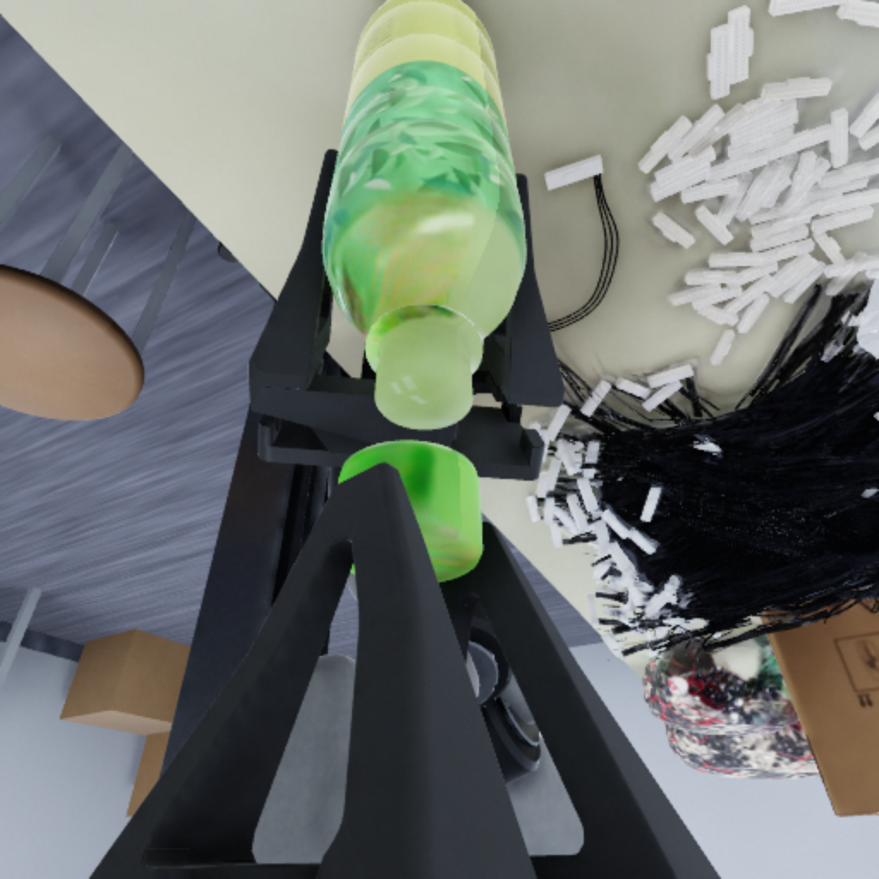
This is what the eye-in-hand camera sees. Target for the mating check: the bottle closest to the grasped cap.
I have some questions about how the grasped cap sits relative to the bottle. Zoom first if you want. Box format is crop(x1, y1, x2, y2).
crop(280, 270, 590, 580)
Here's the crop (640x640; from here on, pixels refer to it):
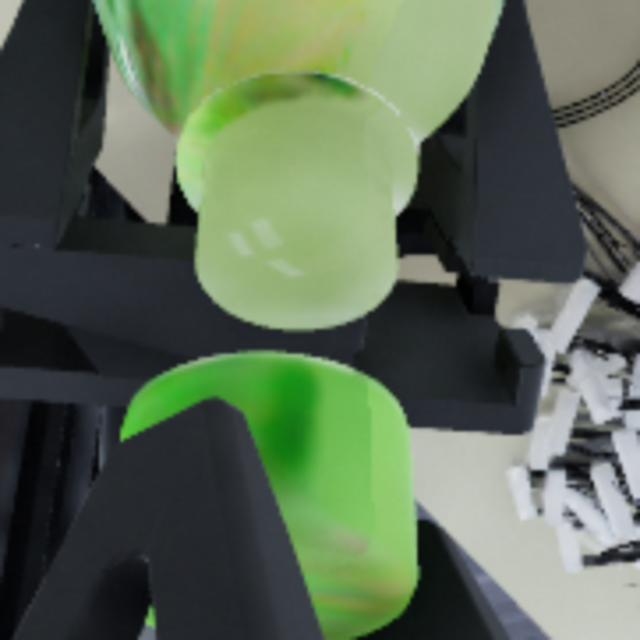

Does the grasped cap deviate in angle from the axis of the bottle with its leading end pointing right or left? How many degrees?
0°

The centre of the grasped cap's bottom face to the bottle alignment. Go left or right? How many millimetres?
Right, 3.0 mm

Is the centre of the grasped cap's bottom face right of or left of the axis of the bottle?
Left

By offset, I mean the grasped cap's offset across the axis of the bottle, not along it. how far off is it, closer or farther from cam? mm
closer, 3.1 mm

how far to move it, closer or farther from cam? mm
farther, 3.1 mm

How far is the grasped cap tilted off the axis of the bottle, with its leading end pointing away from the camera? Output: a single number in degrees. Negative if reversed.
-2

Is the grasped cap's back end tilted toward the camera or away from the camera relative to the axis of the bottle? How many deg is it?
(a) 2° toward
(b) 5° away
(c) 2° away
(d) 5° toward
c
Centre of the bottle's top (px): (296, 269)
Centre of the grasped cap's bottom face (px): (266, 431)
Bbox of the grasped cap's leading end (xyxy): [123, 350, 409, 498]
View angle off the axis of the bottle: 50°
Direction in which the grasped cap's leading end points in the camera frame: [-0.01, -0.82, 0.57]
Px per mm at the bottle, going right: 8.4

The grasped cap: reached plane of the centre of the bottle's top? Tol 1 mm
No
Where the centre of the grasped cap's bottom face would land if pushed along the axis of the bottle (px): (271, 252)
